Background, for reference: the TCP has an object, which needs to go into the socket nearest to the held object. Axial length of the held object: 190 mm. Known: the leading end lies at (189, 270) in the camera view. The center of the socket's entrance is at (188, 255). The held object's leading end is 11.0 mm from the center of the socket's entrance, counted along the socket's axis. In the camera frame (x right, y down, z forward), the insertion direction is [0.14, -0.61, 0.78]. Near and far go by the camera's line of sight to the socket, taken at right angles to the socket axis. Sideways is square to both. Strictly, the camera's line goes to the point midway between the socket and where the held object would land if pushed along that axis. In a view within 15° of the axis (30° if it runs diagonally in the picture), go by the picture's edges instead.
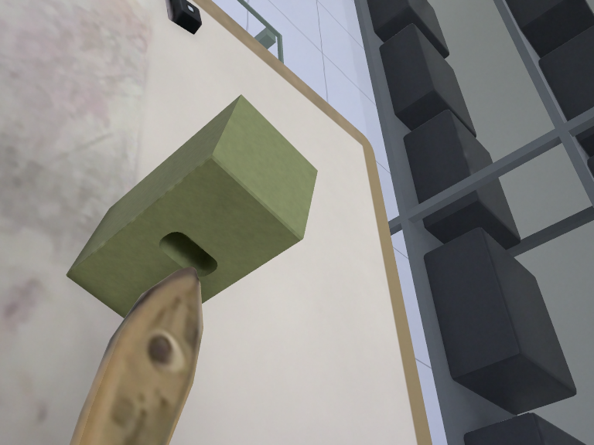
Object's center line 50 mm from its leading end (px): (133, 417)
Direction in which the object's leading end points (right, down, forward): [0.10, -0.58, 0.81]
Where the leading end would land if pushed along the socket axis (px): (199, 246)
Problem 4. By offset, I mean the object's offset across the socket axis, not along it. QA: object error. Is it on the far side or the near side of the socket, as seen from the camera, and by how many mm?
Near side, 5.2 mm
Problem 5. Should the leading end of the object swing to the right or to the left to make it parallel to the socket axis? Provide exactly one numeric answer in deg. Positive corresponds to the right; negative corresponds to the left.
1.2
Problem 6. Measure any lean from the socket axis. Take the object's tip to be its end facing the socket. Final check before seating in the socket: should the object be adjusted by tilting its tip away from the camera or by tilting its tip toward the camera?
It should be adjusted by tilting its tip 3.1° toward the camera.
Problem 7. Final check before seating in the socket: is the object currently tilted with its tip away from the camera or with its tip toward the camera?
It is tilted with its tip 3.1° away from the camera.
